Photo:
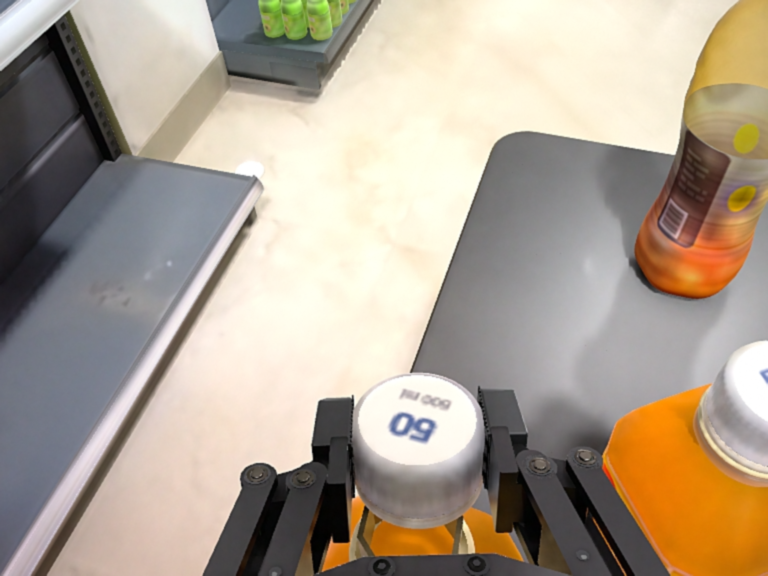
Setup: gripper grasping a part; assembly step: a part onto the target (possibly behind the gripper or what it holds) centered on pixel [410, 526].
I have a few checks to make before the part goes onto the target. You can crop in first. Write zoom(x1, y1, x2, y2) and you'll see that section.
zoom(270, 256, 590, 576)
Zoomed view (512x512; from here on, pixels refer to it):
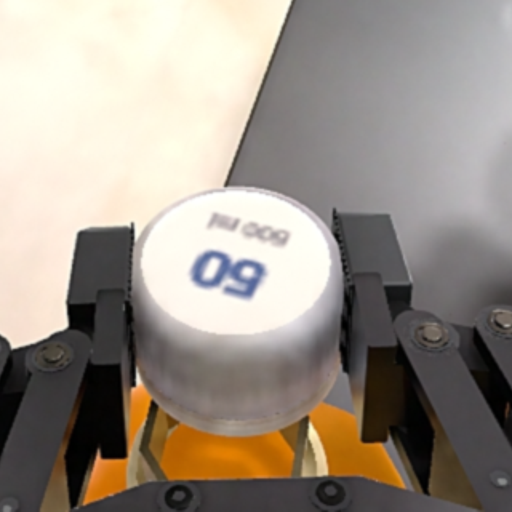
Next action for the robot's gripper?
Tilt the part's upper end 13° toward the camera, pivoting on its leading end. Shift the part 0.0025 m left and 0.0122 m toward the camera. Then guide it straight on.
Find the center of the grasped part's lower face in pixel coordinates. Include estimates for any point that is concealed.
(237, 346)
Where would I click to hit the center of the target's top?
(224, 433)
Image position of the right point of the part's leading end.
(340, 344)
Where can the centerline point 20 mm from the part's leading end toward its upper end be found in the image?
(235, 261)
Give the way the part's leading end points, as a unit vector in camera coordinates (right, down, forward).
[0.04, 0.79, 0.61]
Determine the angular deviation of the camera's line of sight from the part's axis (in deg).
37°
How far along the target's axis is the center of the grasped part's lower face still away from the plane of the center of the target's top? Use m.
0.0041 m
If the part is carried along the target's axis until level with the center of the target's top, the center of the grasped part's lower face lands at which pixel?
(237, 357)
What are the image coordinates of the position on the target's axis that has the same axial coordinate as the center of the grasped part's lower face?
(224, 423)
